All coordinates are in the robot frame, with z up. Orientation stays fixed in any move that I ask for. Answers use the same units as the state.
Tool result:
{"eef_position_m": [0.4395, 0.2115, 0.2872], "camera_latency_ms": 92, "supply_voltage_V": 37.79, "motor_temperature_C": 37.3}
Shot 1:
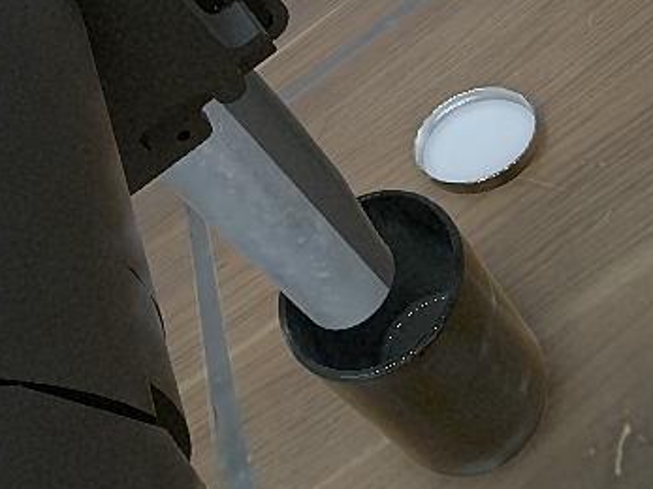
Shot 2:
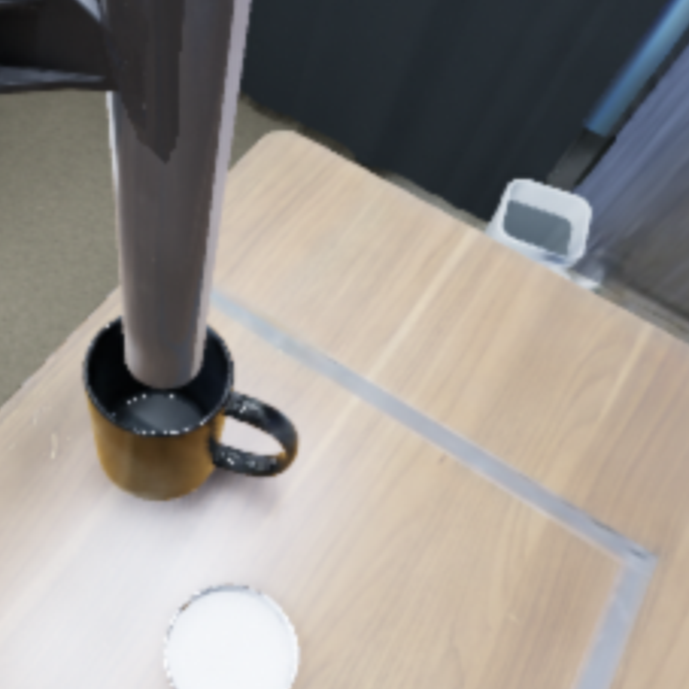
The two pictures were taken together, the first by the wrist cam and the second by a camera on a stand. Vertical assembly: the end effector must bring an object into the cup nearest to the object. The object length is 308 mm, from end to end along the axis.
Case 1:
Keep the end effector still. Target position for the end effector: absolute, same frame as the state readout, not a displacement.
[0.4395, 0.2115, 0.2872]
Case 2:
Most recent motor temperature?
37.3 C
